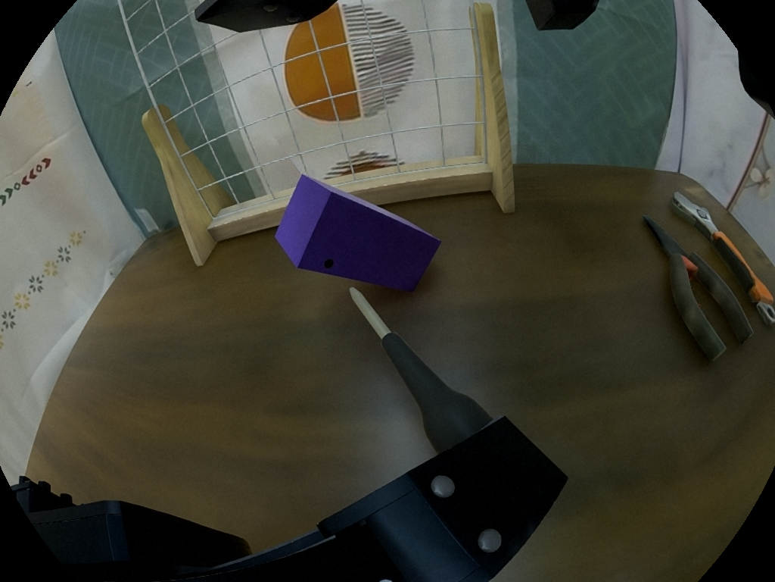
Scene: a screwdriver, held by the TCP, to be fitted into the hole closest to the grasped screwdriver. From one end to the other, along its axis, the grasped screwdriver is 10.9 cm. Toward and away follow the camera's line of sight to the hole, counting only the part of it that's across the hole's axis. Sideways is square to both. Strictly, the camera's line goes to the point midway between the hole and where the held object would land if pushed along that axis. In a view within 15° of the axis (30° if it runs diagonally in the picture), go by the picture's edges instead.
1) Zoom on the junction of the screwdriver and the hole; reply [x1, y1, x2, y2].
[280, 200, 400, 320]
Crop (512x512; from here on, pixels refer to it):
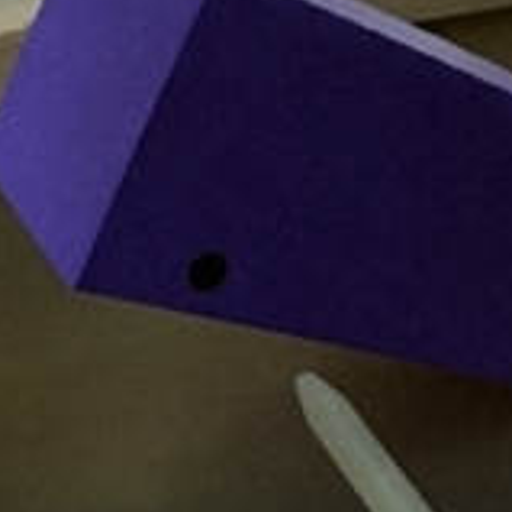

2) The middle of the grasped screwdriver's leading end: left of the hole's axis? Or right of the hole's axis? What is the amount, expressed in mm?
left, 0.3 mm

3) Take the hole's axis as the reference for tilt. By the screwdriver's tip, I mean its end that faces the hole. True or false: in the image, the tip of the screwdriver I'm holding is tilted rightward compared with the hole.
True

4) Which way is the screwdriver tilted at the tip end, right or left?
Right

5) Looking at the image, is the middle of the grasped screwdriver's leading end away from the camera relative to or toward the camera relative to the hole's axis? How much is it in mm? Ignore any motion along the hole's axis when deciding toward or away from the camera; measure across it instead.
toward, 2.2 mm
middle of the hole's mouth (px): (208, 272)
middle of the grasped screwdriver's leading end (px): (304, 381)
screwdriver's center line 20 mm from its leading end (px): (389, 495)
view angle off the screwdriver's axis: 44°
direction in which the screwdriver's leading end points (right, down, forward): [-0.50, -0.56, 0.66]
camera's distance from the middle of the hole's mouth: 16.0 cm
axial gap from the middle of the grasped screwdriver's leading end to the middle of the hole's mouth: 28.4 mm
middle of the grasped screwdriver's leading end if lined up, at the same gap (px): (316, 389)
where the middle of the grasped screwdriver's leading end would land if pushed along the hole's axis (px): (197, 263)
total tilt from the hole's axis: 5°
